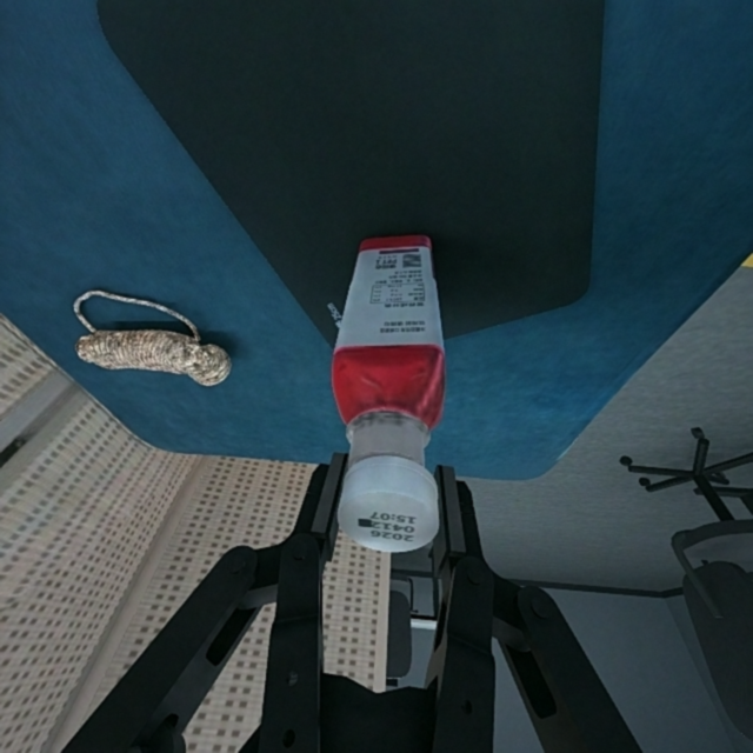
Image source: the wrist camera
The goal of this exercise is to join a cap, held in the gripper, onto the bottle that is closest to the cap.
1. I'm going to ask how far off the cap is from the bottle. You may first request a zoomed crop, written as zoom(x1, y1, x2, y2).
zoom(300, 390, 470, 560)
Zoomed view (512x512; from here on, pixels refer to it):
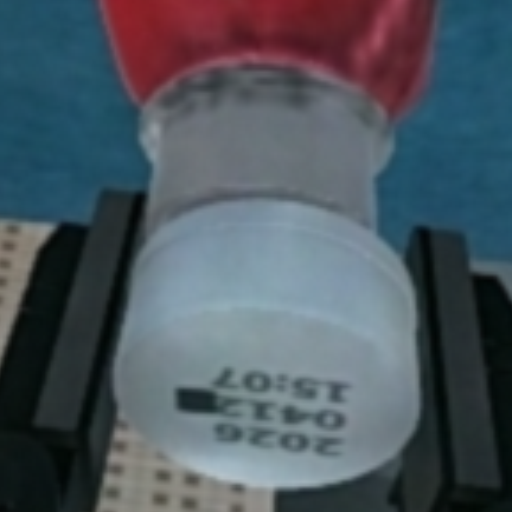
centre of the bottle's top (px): [259, 243]
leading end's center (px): [271, 297]
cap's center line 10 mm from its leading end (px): [266, 360]
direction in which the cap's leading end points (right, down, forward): [0.10, -0.53, 0.84]
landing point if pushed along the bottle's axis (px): [273, 251]

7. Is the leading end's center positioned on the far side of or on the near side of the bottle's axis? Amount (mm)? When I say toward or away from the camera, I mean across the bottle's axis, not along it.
2.5 mm to the far side

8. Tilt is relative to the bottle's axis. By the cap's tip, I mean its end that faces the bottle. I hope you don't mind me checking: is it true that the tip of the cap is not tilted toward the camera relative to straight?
Yes

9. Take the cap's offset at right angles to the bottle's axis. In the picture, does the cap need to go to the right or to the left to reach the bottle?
It needs to go to the left.

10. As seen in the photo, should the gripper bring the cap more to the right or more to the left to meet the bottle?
It should bring it more to the left.
